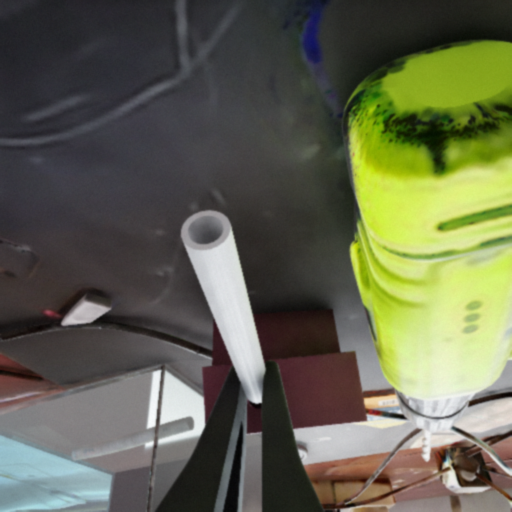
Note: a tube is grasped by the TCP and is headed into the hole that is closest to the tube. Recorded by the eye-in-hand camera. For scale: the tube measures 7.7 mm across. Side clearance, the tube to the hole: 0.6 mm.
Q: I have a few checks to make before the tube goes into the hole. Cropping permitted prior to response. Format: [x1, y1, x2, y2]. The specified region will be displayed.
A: [210, 360, 310, 460]
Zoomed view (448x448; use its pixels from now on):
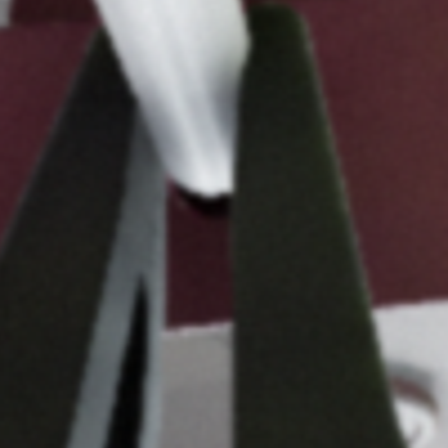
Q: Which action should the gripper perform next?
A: Swing the tube's tail end 4.6° right and 14.6° toward the bottom of the picture, pivoting on its leading end. Then guide it straight in.
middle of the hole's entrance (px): (217, 158)
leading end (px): (213, 136)
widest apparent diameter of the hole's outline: 119 px
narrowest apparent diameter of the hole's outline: 112 px
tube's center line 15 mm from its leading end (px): (188, 60)
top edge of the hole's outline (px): (217, 99)
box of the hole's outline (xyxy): [161, 99, 274, 218]
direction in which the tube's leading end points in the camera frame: [0.10, 0.57, 0.82]
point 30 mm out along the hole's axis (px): (209, 140)
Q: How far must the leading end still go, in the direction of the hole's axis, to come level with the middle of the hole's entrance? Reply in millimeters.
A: Can't tell exactly when looking along the axis: about 12 to 30 mm. A look from the side would settle it.
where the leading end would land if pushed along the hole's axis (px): (219, 152)
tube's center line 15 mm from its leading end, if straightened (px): (208, 123)
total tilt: 15.3°
